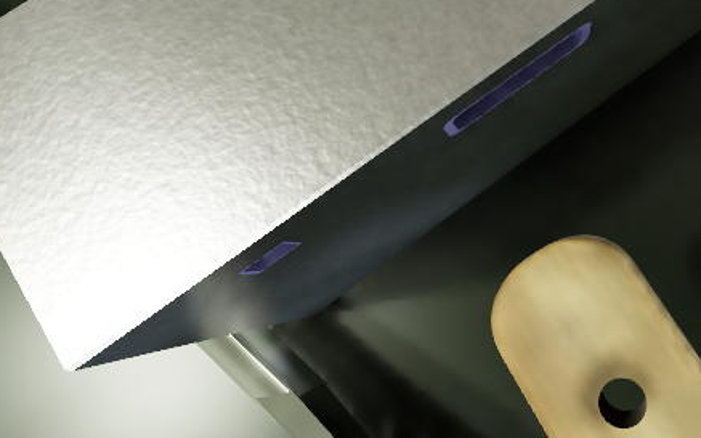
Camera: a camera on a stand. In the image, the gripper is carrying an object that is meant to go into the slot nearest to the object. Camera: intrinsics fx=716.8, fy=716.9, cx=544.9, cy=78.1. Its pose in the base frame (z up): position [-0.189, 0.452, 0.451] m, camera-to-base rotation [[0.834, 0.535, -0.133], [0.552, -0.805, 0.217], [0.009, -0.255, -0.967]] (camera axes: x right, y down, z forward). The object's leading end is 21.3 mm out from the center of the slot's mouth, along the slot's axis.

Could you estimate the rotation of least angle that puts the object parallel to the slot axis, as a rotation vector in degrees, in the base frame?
[0, -1, 3]
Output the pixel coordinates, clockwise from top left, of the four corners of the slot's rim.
(451, 120), (583, 25), (580, 43), (458, 131)
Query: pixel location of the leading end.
(534, 253)
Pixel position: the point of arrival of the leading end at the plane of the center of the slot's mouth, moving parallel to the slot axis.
(446, 131)
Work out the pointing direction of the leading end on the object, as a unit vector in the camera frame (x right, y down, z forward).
[-0.55, -0.81, 0.19]
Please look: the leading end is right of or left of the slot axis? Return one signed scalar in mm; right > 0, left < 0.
-12.9
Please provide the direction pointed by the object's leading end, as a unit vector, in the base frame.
[-0.92, 0.39, 0.02]
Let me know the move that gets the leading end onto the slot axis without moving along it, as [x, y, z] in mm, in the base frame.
[4.4, 12.2, -0.3]
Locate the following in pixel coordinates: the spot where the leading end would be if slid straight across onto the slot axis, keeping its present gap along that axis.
(608, 196)
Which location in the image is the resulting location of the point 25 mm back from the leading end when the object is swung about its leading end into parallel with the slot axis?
(647, 410)
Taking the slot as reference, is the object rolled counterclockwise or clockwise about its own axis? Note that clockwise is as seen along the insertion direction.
counterclockwise
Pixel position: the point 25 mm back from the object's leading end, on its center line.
(638, 416)
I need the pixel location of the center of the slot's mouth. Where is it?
(519, 79)
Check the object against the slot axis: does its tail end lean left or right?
left
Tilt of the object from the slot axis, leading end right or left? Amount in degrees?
right, 3.3 degrees
